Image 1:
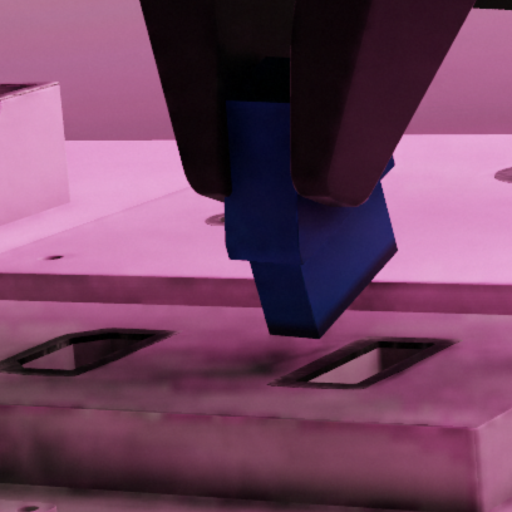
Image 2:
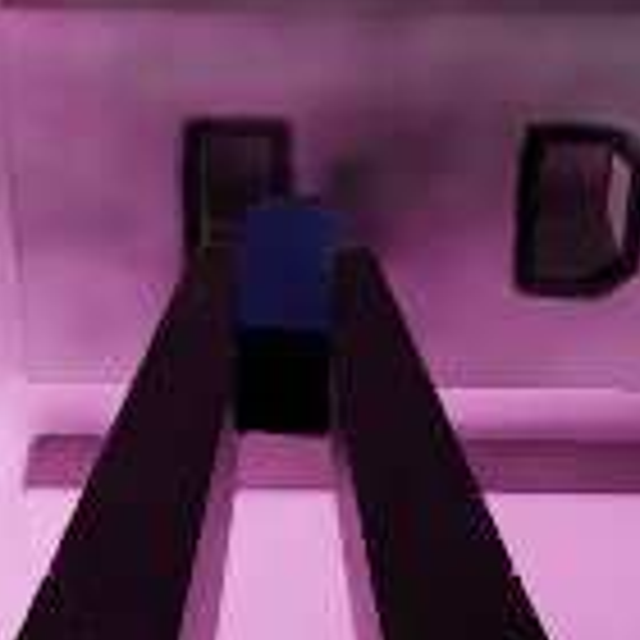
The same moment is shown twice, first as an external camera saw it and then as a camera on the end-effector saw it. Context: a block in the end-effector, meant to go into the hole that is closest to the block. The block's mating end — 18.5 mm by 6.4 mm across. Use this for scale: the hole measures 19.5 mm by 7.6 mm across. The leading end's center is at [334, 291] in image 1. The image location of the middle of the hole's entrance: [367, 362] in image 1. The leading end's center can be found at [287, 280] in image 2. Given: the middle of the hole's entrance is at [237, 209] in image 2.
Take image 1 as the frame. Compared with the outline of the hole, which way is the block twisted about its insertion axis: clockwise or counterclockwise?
It's twisted clockwise.
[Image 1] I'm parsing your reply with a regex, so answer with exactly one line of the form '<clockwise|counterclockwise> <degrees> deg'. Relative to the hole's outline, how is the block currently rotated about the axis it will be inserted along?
clockwise 4 deg
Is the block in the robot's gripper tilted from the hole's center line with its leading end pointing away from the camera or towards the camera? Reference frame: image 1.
away
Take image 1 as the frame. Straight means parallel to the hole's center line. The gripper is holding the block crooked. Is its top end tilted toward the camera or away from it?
toward
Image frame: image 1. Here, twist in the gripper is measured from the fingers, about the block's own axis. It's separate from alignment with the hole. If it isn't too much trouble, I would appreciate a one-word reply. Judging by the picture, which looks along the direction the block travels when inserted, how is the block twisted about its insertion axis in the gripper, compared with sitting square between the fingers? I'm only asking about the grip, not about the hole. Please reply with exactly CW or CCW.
CW
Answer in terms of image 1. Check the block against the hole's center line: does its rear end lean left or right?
left
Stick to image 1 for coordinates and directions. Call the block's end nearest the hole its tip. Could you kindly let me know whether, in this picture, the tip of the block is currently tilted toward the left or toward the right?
The tip is tilted toward the right.
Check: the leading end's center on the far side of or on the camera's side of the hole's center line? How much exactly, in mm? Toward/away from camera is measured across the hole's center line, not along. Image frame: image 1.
far side, 6.1 mm
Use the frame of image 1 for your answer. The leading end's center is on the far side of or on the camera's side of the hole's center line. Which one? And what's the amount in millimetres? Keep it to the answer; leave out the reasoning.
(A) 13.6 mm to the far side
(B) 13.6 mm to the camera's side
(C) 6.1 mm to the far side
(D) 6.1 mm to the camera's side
C
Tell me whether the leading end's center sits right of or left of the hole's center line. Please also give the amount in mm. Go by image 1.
left, 2.9 mm
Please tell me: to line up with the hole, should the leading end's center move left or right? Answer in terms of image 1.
right
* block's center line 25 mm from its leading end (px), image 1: [281, 92]
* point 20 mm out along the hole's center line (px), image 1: [352, 180]
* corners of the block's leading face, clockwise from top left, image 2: [263, 192], [324, 197], [310, 367], [249, 362]
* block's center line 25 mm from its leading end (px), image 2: [282, 375]
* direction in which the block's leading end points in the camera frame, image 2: [0.02, -0.10, 0.99]
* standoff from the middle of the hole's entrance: 6.8 mm
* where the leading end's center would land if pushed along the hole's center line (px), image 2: [287, 239]
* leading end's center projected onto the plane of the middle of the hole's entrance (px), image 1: [339, 352]
